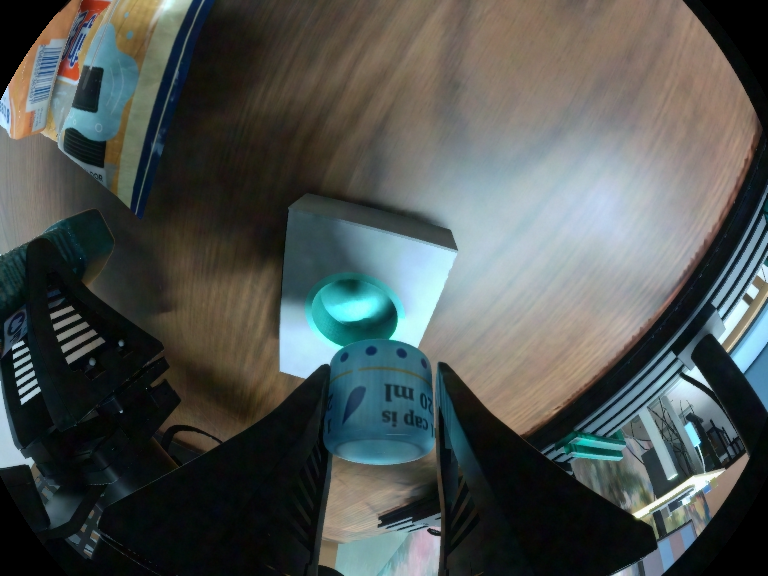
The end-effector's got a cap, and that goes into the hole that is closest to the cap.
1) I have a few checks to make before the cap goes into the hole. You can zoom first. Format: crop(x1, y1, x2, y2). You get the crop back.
crop(250, 200, 560, 510)
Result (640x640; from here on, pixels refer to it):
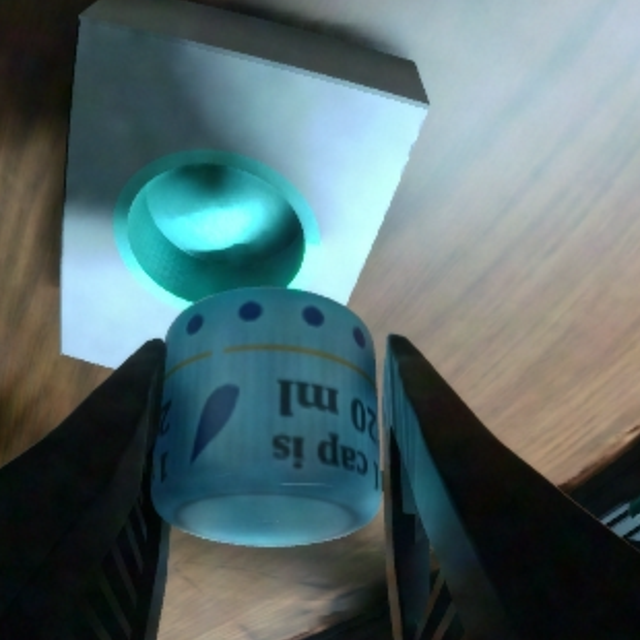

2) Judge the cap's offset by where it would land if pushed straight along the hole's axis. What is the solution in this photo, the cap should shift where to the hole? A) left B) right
A

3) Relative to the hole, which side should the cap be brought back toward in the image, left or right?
Left

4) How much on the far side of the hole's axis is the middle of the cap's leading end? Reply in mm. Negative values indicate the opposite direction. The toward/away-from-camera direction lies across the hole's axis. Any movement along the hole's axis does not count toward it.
-3.7

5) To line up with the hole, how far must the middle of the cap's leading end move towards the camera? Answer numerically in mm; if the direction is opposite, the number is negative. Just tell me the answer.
-3.7

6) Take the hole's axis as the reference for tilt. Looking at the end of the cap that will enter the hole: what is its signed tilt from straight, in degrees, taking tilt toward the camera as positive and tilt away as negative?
8°

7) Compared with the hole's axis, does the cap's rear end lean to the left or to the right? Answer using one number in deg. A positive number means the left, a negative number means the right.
-5

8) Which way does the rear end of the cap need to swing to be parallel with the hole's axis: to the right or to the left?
left

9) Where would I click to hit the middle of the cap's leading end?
(269, 347)

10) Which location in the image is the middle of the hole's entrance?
(214, 242)

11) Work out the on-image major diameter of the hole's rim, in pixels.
180

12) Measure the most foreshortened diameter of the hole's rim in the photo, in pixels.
141

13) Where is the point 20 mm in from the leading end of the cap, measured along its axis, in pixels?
(266, 458)

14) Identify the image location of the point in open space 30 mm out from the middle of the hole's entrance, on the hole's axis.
(185, 350)

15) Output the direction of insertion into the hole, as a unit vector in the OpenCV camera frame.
[0.08, -0.52, 0.85]

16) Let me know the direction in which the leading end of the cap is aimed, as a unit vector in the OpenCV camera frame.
[0.01, -0.65, 0.76]

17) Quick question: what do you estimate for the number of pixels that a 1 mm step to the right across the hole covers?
4.9

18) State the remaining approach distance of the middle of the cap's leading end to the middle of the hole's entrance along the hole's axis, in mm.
29.0 mm

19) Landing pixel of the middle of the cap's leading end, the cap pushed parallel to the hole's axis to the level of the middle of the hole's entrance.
(282, 241)
